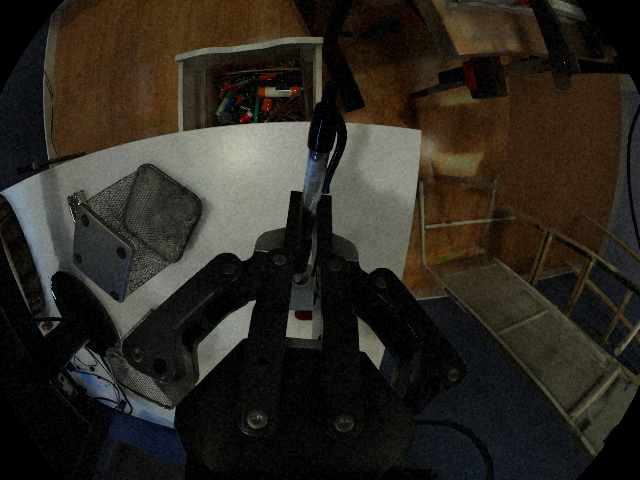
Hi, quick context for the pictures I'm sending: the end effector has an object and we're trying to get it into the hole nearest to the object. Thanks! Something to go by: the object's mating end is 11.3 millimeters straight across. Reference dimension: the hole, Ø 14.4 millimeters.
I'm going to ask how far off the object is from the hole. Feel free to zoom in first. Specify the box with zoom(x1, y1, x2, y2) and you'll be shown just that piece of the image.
zoom(230, 210, 330, 310)
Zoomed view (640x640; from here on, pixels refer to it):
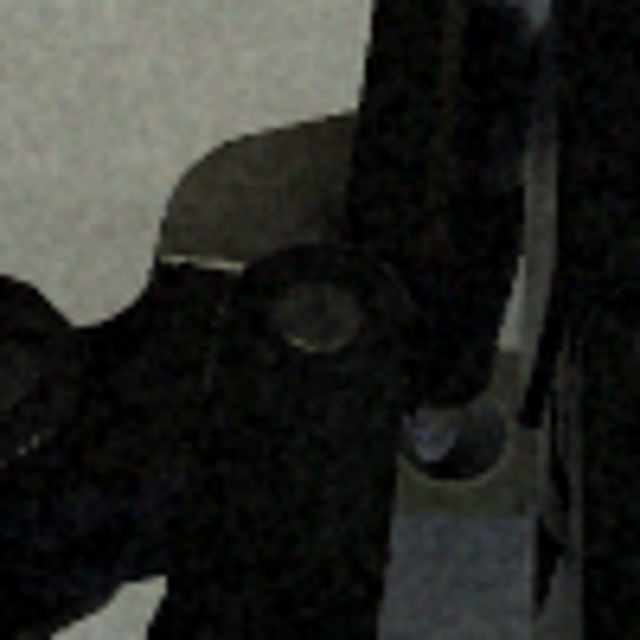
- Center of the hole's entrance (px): (451, 432)
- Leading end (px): (430, 446)
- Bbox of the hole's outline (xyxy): [395, 383, 506, 481]
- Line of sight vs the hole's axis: 29 degrees
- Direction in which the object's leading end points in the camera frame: [-0.15, 0.60, 0.78]
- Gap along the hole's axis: 5.2 mm
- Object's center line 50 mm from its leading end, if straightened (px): (470, 200)
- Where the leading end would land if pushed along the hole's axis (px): (427, 465)
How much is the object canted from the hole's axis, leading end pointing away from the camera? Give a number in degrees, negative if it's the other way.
+1
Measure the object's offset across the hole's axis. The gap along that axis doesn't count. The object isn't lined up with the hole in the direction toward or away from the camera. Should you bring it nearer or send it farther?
Farther
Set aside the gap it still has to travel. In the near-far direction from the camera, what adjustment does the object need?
Move it farther from the camera.
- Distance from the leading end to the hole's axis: 5.9 mm
